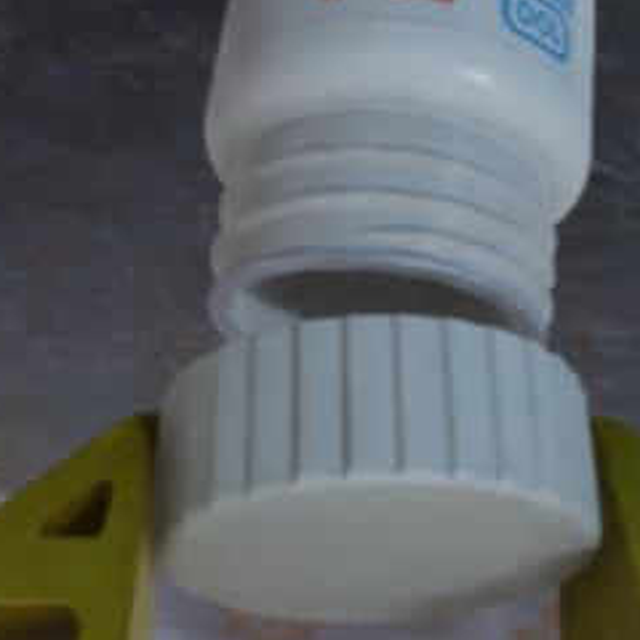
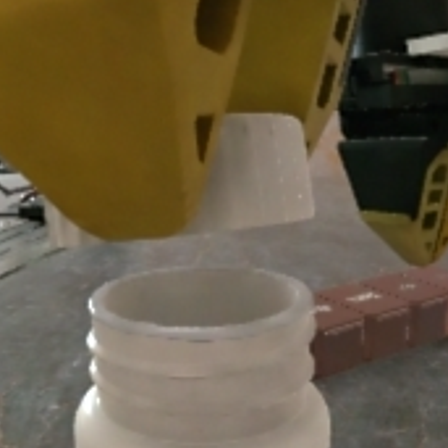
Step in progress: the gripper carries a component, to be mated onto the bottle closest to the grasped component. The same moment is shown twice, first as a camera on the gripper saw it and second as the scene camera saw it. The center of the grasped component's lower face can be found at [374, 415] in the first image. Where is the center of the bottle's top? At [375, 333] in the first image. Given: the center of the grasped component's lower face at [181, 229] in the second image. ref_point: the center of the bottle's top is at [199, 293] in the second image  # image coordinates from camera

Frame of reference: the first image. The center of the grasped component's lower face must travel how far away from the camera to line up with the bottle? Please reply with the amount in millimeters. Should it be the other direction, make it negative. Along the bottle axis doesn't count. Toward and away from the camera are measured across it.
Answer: +2.8
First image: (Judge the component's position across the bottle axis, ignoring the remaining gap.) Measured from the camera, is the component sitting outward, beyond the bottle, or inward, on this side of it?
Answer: Inward
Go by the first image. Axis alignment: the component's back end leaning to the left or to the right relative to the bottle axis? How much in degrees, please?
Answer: right, 7°
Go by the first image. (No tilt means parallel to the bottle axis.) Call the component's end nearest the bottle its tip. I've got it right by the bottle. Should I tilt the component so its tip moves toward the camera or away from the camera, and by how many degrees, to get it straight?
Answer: Tip toward the camera, 7°
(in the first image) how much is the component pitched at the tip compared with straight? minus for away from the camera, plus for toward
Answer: -7°
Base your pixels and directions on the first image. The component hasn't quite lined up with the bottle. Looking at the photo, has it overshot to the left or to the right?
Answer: It has overshot to the right.
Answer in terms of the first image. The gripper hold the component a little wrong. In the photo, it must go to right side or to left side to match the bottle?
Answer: Left side
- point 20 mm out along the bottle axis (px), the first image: [353, 523]
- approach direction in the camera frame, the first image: [0.10, -0.88, 0.47]
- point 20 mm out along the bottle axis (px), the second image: [193, 165]
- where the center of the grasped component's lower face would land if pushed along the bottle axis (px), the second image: [185, 290]
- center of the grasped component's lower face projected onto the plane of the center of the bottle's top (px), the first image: [384, 323]
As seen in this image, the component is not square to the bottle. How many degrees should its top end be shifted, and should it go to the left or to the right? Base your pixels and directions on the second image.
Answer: 4 degrees, to the right
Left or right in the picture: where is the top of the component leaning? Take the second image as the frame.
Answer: Left
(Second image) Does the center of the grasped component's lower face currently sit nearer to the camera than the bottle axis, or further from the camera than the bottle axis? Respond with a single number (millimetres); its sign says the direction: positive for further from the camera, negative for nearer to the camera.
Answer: +1.7
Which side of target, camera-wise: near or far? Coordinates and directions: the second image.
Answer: Far.
